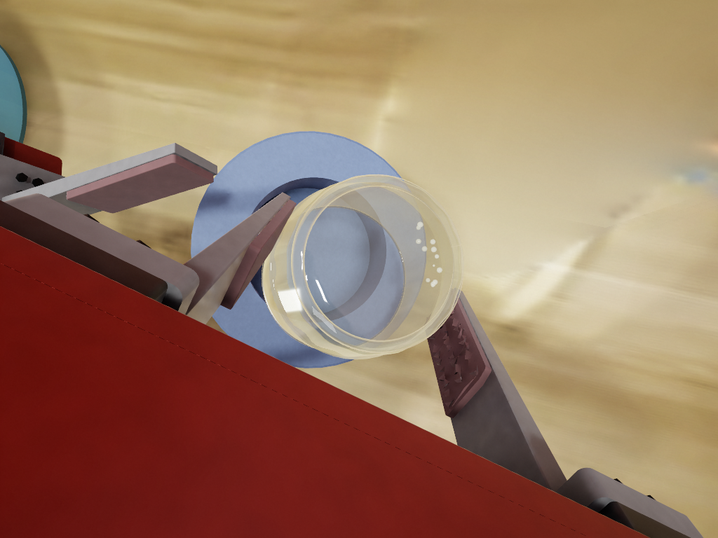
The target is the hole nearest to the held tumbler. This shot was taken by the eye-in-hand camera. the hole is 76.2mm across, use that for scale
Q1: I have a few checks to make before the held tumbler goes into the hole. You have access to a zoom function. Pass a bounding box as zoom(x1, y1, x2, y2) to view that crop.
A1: zoom(160, 140, 490, 470)
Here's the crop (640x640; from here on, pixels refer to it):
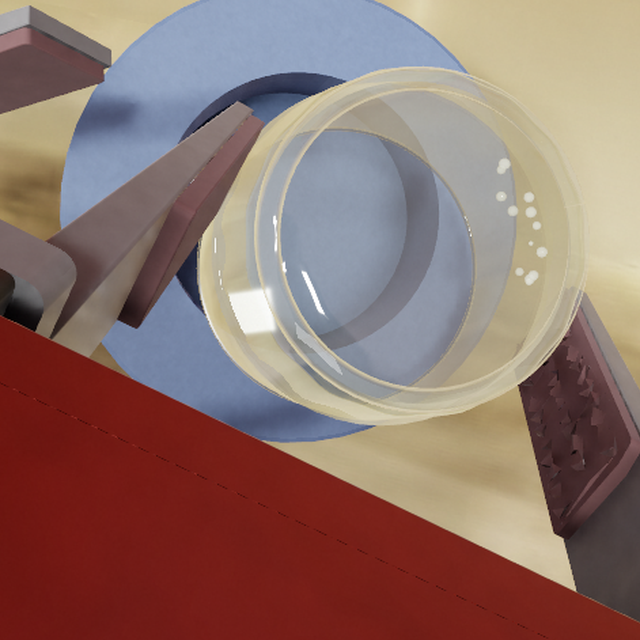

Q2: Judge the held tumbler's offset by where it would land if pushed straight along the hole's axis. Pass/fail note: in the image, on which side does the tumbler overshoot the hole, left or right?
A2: Right

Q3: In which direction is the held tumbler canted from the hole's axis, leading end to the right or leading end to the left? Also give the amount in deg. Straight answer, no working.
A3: Right, 2 degrees

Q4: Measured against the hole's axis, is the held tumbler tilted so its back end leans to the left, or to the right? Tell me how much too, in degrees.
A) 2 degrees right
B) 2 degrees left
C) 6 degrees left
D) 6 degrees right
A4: B

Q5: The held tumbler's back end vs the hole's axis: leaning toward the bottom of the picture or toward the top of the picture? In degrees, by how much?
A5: Up, 5 degrees

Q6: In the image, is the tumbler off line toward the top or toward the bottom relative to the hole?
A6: Toward the bottom

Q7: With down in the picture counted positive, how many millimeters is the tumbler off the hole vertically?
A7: 14.1 mm

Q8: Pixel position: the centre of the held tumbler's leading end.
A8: (341, 266)

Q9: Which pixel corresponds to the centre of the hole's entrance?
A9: (305, 213)

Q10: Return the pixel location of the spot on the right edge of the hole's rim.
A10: (439, 214)

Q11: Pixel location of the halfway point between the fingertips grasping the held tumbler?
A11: (393, 244)

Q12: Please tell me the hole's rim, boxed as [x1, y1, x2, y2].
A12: [161, 72, 438, 353]

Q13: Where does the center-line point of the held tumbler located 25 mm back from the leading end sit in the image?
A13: (360, 260)

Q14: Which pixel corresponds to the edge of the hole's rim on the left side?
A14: (160, 212)

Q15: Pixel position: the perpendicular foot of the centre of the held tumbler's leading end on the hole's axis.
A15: (312, 212)

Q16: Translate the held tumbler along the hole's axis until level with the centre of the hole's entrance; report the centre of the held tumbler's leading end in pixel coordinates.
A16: (334, 265)
